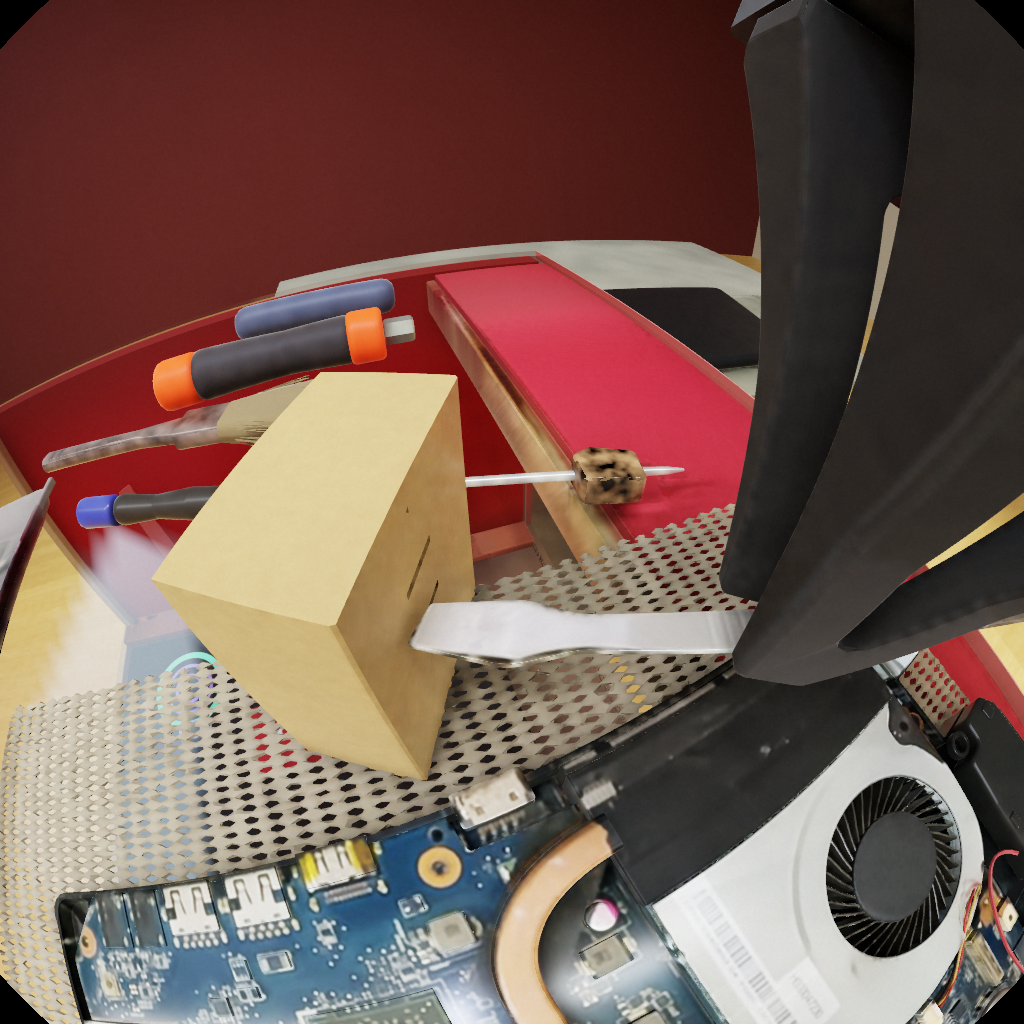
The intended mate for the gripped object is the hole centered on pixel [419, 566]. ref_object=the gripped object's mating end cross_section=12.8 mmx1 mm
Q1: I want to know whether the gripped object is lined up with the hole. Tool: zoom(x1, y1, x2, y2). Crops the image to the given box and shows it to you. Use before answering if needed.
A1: zoom(290, 430, 660, 800)
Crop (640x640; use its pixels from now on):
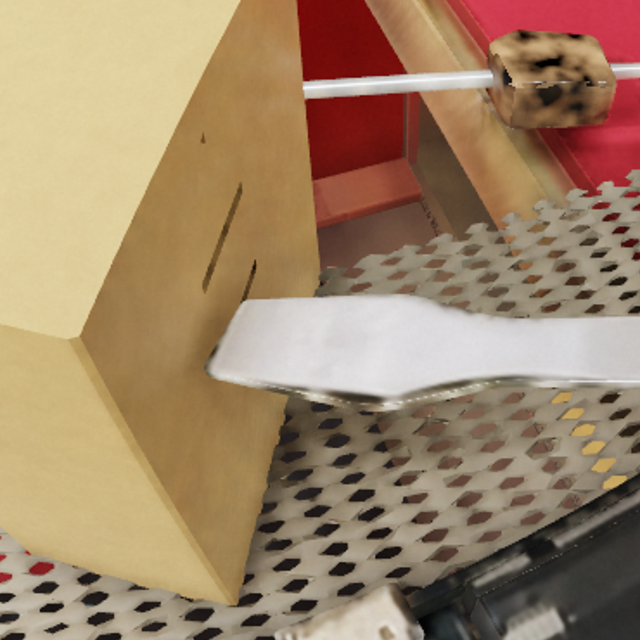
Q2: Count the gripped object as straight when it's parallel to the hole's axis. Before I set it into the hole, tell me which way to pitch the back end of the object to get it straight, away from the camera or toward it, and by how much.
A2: Away from the camera by 4.9°
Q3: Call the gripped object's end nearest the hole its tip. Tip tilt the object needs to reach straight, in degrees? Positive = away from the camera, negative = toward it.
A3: -4.9°
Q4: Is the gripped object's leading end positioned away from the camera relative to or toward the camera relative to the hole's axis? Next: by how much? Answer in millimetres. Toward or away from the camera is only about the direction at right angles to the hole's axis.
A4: Toward, 2 mm
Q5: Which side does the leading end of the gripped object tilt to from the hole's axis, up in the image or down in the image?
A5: Down
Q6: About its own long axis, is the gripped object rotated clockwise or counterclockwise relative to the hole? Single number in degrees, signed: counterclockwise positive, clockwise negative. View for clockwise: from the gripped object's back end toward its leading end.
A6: -11.8
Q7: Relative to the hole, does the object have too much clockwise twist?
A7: Yes.
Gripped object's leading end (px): [217, 337]
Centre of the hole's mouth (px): [223, 235]
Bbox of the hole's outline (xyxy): [201, 180, 243, 295]
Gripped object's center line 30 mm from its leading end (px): [544, 349]
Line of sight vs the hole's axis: 73.1°
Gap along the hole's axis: 1 mm
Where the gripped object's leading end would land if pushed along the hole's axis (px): [203, 335]
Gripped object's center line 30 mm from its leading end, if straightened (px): [540, 381]
